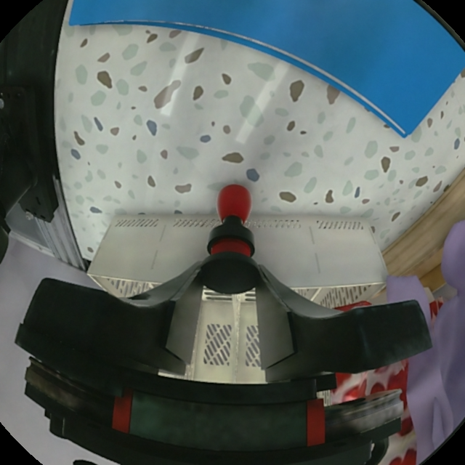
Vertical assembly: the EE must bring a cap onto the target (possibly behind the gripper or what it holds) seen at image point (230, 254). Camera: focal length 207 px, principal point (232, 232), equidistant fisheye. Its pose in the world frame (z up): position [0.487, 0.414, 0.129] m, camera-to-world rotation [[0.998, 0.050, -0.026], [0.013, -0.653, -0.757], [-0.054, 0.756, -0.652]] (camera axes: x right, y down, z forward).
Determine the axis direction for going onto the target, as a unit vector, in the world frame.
[0.00, 0.00, -1.00]
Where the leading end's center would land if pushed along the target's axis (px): (231, 242)
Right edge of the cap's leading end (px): (259, 272)
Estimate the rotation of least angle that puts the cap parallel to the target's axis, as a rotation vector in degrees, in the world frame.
[7, -1, 0]
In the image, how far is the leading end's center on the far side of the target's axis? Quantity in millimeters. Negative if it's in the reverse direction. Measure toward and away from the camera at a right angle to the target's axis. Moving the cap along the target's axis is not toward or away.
-14.6
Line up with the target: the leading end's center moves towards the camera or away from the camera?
Away
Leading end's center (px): (229, 271)
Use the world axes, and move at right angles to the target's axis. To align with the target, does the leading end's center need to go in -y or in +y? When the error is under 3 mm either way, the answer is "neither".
-y
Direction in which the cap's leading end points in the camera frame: [0.04, -0.67, 0.75]
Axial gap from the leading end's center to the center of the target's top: 24.1 mm
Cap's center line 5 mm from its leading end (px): (229, 277)
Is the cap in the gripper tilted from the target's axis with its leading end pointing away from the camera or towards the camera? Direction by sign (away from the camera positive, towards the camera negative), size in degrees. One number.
7
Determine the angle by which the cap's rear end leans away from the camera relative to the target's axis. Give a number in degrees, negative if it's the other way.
-7
